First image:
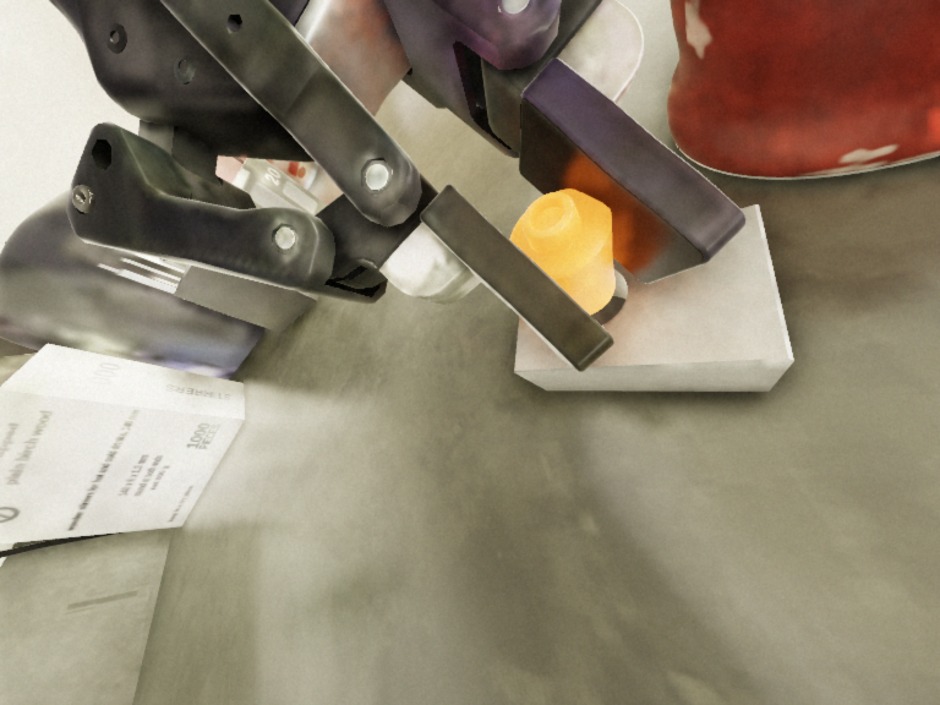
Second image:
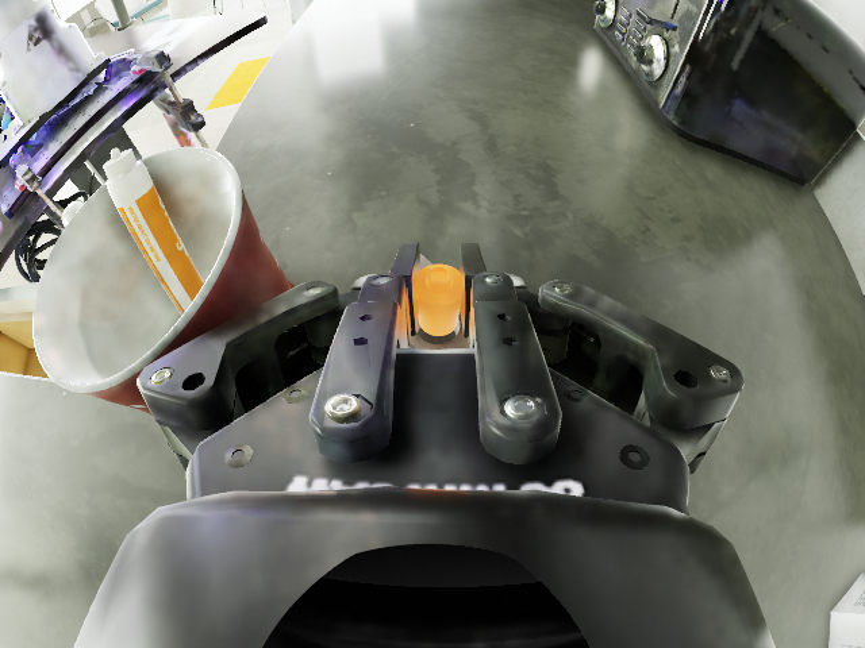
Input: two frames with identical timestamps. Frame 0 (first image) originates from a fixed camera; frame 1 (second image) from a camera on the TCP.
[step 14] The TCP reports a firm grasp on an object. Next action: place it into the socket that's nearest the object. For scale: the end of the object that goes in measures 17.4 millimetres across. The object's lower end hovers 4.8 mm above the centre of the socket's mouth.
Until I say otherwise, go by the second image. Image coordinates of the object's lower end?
(438, 319)

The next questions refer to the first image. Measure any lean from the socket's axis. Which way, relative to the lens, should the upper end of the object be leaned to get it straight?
Away from the lens

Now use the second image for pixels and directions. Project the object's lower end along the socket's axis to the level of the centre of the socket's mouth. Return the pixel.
(437, 324)

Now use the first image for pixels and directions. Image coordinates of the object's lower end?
(580, 288)

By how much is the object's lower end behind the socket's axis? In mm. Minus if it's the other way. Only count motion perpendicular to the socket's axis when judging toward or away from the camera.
0

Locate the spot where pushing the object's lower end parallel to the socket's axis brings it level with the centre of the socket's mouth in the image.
(586, 297)

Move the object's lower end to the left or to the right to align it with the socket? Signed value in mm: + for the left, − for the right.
0

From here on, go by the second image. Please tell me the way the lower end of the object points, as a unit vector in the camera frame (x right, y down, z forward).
[-0.01, 0.53, 0.84]

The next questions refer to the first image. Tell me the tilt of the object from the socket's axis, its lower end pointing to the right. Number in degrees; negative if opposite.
-3

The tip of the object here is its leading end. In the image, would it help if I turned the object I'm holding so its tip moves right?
Yes

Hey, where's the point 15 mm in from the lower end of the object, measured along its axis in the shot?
(565, 256)

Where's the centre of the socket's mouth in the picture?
(587, 297)

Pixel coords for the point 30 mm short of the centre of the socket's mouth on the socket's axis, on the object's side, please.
(538, 219)

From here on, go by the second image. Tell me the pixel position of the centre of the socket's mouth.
(437, 323)

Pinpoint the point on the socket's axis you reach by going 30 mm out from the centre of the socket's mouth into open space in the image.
(440, 287)
